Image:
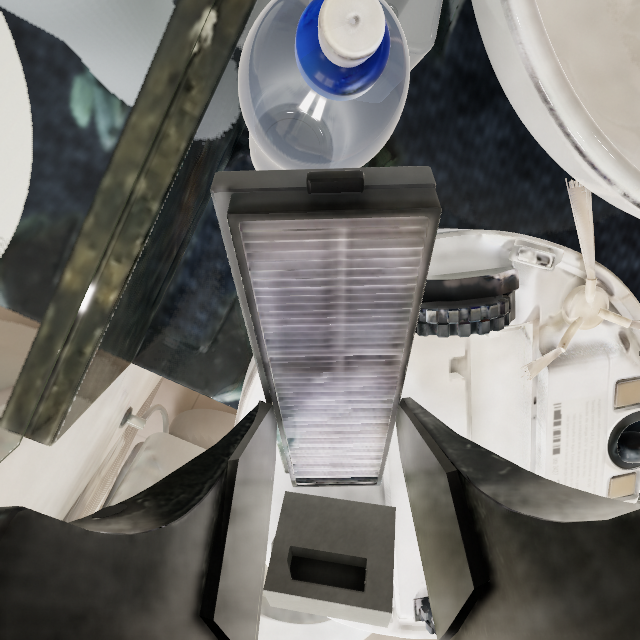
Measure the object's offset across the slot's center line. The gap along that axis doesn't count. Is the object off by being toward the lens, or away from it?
Away from the lens, 10.7 mm.
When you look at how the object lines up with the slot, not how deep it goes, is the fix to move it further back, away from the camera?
No
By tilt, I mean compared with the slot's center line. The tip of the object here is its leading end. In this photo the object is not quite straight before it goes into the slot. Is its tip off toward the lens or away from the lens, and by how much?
Away from the lens, 5°
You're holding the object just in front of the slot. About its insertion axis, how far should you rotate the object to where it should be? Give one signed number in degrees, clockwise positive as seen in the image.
+9°
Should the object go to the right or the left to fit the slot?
It should go to the left.
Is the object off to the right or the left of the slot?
It's off to the right.
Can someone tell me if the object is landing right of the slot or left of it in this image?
It's landing right of it.
